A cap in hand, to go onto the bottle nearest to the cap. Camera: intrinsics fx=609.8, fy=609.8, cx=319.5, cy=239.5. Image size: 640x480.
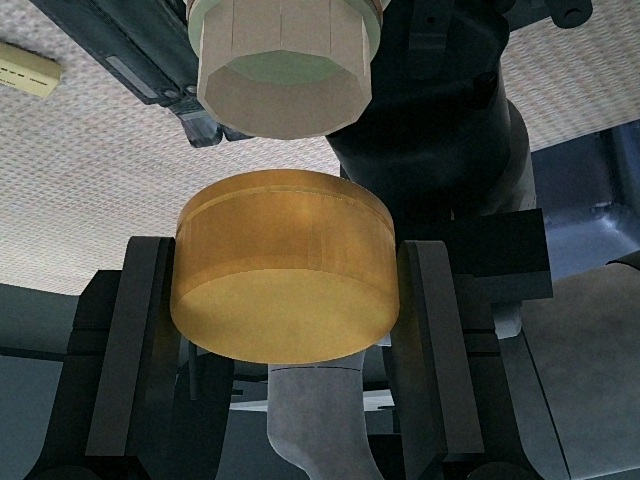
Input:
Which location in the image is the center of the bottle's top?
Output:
[284, 99]

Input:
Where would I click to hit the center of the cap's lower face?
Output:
[286, 235]

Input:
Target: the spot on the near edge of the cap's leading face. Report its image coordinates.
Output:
[287, 167]

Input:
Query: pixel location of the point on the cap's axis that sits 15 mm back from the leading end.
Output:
[285, 308]

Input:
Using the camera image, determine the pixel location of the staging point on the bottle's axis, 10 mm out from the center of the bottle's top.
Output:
[283, 144]

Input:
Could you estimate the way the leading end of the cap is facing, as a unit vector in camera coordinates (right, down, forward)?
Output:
[-0.02, -0.84, 0.53]

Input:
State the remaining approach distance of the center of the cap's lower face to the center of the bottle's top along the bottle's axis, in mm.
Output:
27.2 mm

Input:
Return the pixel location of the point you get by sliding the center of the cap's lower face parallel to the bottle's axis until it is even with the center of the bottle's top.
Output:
[287, 108]

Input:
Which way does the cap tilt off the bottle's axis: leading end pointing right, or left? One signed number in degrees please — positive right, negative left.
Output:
0

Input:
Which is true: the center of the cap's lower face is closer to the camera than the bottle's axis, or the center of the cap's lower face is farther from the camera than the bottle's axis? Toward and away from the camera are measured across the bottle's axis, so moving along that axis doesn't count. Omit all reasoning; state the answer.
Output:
farther

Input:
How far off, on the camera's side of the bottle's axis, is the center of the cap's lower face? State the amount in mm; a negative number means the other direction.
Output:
-3.3

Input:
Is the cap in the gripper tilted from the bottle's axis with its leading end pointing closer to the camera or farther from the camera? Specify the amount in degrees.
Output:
farther, 13°

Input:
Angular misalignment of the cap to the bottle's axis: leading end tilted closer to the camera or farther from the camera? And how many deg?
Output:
farther, 13°

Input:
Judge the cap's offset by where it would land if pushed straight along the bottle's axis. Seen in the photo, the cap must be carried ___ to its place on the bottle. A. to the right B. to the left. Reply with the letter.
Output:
B

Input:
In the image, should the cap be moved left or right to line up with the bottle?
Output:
Left

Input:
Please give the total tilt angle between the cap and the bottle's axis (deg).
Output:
13°
